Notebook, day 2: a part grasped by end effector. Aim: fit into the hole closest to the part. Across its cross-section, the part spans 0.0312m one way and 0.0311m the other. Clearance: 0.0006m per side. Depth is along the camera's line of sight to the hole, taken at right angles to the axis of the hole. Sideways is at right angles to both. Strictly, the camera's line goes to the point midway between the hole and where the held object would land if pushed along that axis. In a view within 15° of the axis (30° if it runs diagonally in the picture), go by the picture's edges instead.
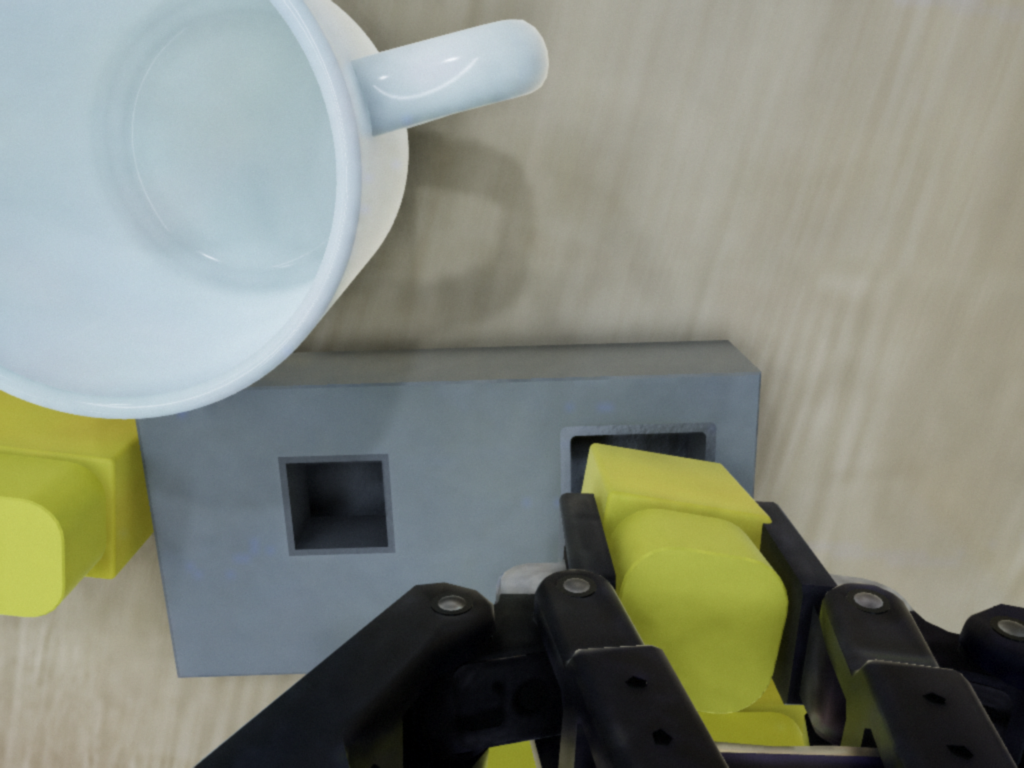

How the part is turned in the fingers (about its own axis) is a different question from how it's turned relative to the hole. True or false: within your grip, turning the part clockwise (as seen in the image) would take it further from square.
True
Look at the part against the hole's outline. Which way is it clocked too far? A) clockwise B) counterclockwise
A
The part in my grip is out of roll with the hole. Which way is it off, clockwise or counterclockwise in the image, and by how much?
Clockwise, by 11°.
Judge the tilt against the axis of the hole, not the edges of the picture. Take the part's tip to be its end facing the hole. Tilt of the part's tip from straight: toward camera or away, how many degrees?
Away, 7°
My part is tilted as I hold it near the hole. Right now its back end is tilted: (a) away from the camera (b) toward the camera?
b
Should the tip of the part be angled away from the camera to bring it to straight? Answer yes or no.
no
